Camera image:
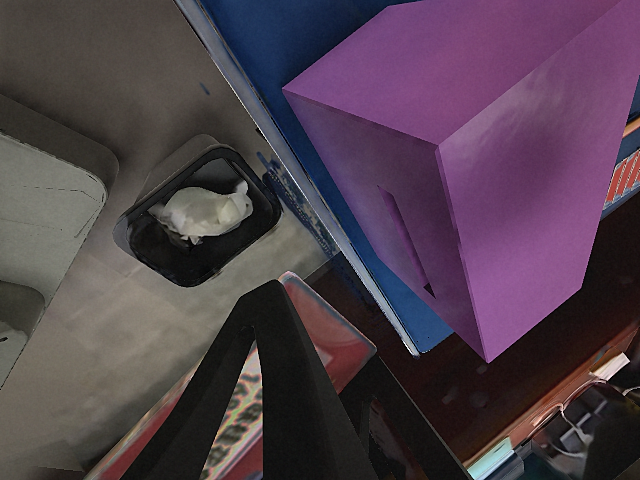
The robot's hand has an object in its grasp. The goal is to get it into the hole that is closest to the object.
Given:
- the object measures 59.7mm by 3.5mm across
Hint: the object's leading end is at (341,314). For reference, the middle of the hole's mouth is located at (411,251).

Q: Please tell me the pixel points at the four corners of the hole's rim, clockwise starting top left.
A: (376,184), (393,195), (436,299), (423,287)

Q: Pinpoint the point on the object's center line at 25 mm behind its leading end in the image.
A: (291,367)

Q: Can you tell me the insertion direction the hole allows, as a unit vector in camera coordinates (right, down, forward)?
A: [0.78, -0.62, 0.02]

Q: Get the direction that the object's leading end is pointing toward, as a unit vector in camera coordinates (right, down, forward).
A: [0.70, -0.71, 0.08]

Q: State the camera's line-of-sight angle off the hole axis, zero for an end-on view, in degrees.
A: 77

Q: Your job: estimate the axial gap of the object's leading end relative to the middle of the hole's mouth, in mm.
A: 34.6

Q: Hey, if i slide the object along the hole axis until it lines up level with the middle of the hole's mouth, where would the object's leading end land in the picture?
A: (416,254)

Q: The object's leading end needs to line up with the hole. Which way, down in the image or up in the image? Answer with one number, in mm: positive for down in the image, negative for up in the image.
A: -1.9

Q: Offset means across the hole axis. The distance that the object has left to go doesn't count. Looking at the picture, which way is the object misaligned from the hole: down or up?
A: Down

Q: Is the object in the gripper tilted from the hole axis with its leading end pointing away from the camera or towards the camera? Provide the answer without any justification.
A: away

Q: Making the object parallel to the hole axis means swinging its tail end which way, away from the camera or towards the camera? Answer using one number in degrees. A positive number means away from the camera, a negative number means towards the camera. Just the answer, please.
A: 2

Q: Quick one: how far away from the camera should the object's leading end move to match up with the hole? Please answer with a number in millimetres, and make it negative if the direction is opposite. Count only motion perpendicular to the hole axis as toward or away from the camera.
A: 2.6

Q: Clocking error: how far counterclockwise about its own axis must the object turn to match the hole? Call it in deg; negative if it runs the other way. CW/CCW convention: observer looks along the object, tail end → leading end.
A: -6
